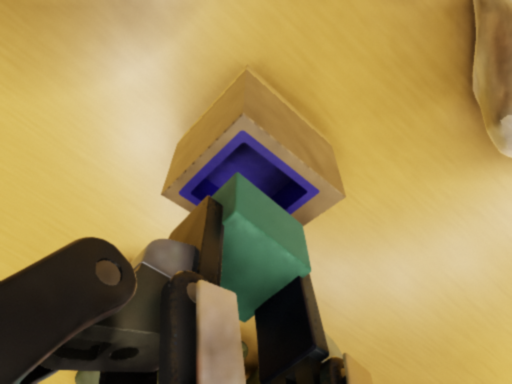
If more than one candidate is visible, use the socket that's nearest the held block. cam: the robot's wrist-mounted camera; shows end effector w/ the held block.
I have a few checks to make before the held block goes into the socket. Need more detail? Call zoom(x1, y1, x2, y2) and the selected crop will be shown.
zoom(140, 100, 390, 350)
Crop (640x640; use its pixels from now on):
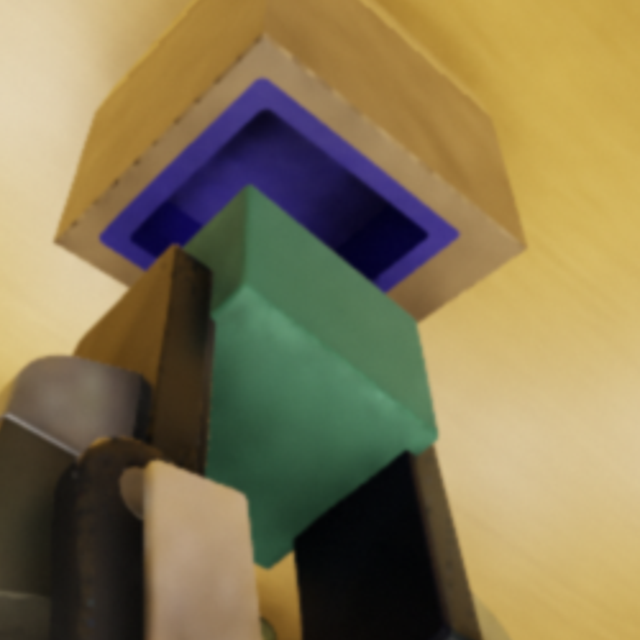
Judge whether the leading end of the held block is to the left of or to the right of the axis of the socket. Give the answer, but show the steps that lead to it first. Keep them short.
Leading end at (261, 324), socket at (279, 238)
Gap along the axis ≈ 20.0 mm
Pushed straight in, it lands at (265, 236)
Its miss has a component of 13.6 px left
Scale that way ≈ 6.03 px/mm
Offset = 13.6 / 6.03 = 2.3 mm
=> left
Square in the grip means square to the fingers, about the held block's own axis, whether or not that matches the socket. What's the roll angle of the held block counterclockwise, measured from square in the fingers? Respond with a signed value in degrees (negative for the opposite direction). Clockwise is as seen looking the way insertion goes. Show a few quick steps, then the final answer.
Across its leading end, its midline runs from (169, 255) to (344, 385)
Square in the fingers, that would run from (166, 259) to (347, 383)
So it's rolled about 2° clockwise
=> -2
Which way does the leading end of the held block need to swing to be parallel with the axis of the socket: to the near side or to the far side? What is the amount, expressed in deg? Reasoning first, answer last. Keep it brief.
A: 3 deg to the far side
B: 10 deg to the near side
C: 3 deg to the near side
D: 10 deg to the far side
If it were straight, the held block would be seen about 46° from end-on
It's seen about 36° from end-on
Its back end leans 46 - 36 = 10° to the near side, so its leading end points to the far side
=> B
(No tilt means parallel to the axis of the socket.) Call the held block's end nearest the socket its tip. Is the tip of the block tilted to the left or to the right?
The tip is tilted to the left.
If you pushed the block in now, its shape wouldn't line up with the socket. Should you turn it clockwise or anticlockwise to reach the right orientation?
Turn it anticlockwise.
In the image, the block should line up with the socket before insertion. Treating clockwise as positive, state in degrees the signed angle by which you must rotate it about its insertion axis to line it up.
-2°
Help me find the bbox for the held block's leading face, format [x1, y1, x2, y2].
[119, 183, 414, 443]
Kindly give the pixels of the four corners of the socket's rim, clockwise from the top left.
(123, 239), (265, 105), (435, 237), (290, 344)
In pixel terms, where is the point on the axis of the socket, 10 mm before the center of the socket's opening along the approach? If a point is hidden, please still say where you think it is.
(277, 279)
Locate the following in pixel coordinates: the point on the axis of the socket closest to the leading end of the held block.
(276, 325)
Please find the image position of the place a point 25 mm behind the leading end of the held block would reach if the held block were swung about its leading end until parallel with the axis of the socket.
(253, 465)
